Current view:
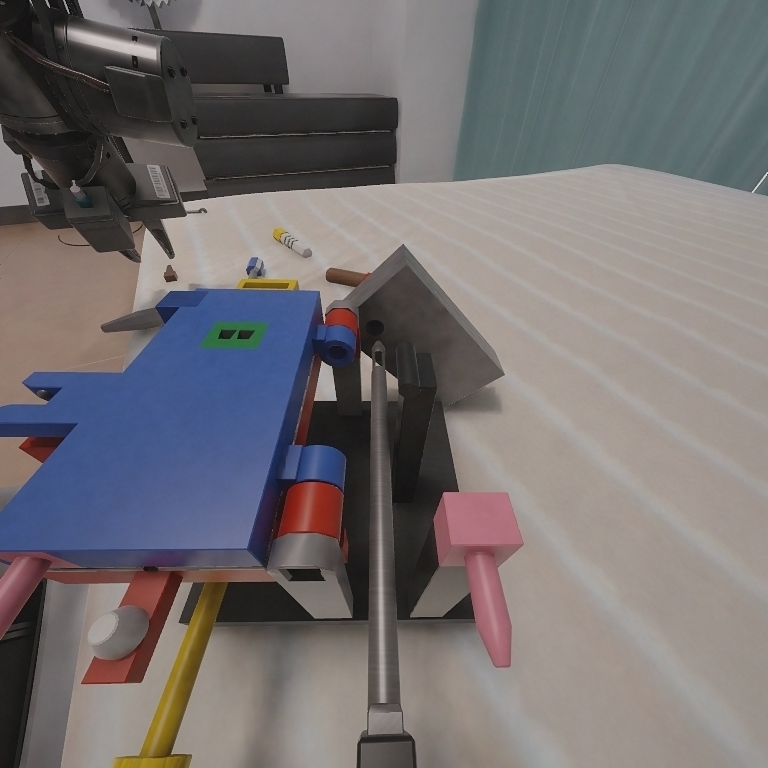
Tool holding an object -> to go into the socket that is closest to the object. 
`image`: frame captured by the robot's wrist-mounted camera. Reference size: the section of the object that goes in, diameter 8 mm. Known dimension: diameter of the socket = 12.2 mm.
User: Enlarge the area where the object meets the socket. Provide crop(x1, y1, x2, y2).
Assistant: crop(330, 300, 430, 400)
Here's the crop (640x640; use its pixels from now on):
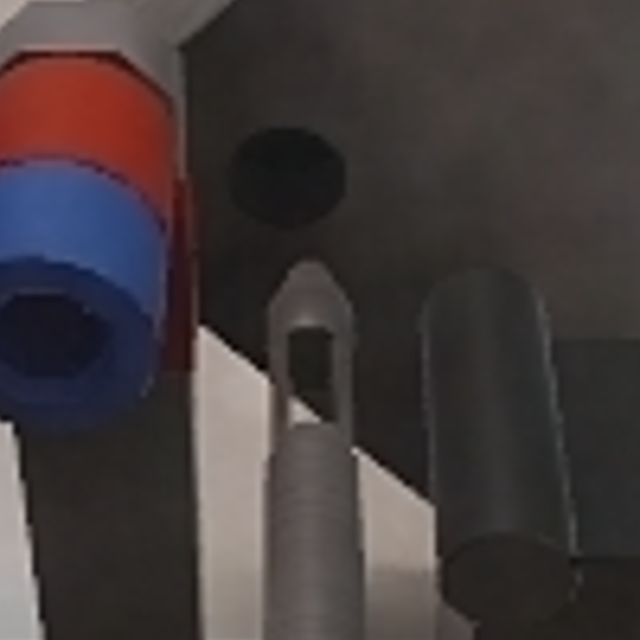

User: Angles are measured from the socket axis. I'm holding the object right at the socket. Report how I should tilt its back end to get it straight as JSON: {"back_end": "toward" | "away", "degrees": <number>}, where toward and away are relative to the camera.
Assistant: {"back_end": "away", "degrees": 2}

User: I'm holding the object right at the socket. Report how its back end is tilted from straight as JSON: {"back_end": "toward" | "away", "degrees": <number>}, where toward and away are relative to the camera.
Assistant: {"back_end": "toward", "degrees": 2}
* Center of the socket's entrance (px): [286, 179]
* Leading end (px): [309, 275]
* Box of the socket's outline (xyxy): [225, 127, 347, 228]
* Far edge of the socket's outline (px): [286, 228]
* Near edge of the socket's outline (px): [286, 127]
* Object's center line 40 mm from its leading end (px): [314, 569]
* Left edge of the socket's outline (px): [225, 178]
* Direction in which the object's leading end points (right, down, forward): [-0.02, -0.68, 0.73]
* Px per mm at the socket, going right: 9.9
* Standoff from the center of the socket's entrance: 16.4 mm
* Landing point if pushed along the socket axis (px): [309, 174]
